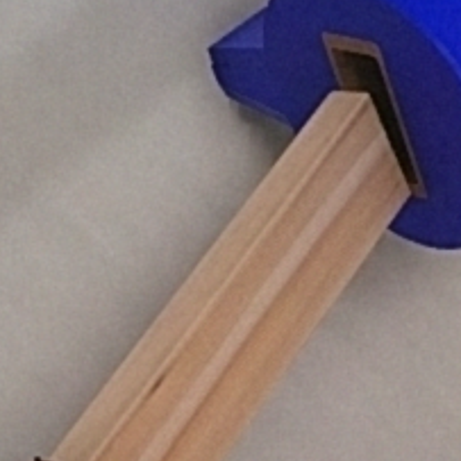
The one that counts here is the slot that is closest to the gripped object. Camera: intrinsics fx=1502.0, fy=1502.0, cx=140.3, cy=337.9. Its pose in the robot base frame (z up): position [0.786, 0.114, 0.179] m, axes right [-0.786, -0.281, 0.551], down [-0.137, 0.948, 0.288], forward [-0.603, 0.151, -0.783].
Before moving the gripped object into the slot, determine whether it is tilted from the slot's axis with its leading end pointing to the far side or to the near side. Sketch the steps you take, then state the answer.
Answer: If it were straight, the gripped object would be seen about 61° from end-on
It's seen about 53° from end-on
Its tail end leans 61 - 53 = 8° to the near side, so its leading end points to the far side
So: Far side
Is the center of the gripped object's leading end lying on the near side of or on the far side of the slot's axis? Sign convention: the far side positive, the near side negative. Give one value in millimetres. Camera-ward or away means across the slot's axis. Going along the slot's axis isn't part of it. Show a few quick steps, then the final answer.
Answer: Leading end at (372, 142), slot at (375, 116)
Gap along the axis ≈ 1.6 mm
Pushed straight in, it lands at (381, 135)
Its miss has a component of 6.3 px to the far side
Scale that way ≈ 3.94 px/mm
Offset = 6.3 / 3.94 = 1.6 mm
So: +1.6
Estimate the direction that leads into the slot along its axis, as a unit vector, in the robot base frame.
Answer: [-0.69, -0.72, 0.00]
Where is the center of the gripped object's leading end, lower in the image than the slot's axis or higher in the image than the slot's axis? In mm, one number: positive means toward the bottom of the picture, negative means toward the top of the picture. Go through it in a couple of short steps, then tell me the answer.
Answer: Leading end at (372, 142), slot at (375, 116)
Gap along the axis ≈ 1.6 mm
Pushed straight in, it lands at (381, 135)
Its miss has a component of 18.3 px toward the bottom of the picture
Scale that way ≈ 7.71 px/mm
Offset = 18.3 / 7.71 = 2.4 mm
So: +2.4
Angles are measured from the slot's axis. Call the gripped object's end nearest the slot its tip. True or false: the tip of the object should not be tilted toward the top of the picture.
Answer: True
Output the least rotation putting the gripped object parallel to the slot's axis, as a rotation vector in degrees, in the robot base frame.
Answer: [-10, 10, -6]
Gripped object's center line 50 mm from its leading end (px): (162, 427)
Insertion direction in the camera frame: [0.75, -0.59, 0.31]
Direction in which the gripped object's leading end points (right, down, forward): [0.55, -0.72, 0.43]
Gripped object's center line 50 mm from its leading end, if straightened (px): (79, 371)
